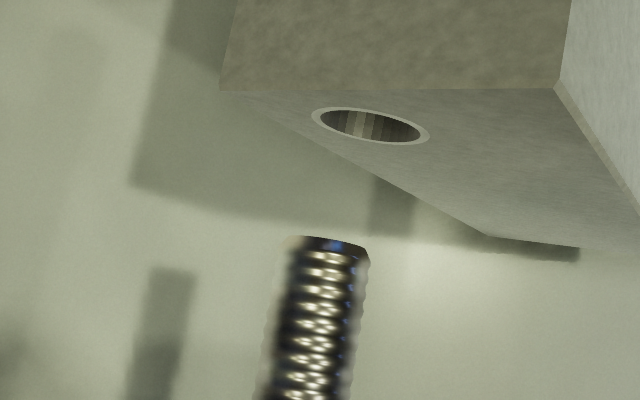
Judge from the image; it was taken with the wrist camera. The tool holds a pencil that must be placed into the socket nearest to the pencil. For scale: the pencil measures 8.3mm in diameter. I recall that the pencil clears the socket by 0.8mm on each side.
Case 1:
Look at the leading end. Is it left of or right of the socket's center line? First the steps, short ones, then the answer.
Leading end at (326, 243), socket at (369, 127)
Gap along the axis ≈ 12.2 mm
Pushed straight in, it lands at (353, 112)
Its miss has a component of 19.5 px left
Scale that way ≈ 10.64 px/mm
Offset = 19.5 / 10.64 = 1.8 mm
=> left
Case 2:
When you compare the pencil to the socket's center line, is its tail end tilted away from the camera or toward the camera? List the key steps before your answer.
Leading end at (326, 243)
10 mm back along its center line: (307, 358)
If it were straight, that would be at (303, 356)
The difference has a component of 0.7 px toward the camera
At about 1.28 px/mm, that's 0.7 / 1.28 = 0.5 mm
Its tail end leans asin(0.5 / 10) = 3° that way, so its leading end points away from the camera
=> toward
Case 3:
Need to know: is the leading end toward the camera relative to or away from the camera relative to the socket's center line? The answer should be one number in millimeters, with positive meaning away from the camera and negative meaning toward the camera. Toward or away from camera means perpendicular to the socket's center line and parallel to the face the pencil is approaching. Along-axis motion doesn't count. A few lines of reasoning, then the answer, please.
Leading end at (326, 243), socket at (369, 127)
Gap along the axis ≈ 12.2 mm
Pushed straight in, it lands at (353, 112)
Its miss has a component of 11.3 px toward the camera
Scale that way ≈ 2.83 px/mm
Offset = 11.3 / 2.83 = 4.0 mm
=> -4.0
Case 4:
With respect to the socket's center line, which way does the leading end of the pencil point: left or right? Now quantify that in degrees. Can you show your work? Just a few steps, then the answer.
Leading end at (326, 243)
10 mm back along its center line: (307, 358)
If it were straight, that would be at (303, 356)
The difference has a component of 4.0 px right
At about 11.63 px/mm, that's 4.0 / 11.63 = 0.3 mm
Its tail end leans asin(0.3 / 10) = 2° that way, so its leading end points left
=> left, 2°
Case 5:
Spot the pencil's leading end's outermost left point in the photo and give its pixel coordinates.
(280, 235)
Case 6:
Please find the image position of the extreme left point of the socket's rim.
(320, 117)
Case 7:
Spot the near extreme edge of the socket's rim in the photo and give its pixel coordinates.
(373, 113)
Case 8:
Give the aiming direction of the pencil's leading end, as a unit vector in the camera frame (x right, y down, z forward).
[0.17, -0.97, 0.19]
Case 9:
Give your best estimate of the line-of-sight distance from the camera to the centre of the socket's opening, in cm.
6.3 cm
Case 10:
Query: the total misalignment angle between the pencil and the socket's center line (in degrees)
4°
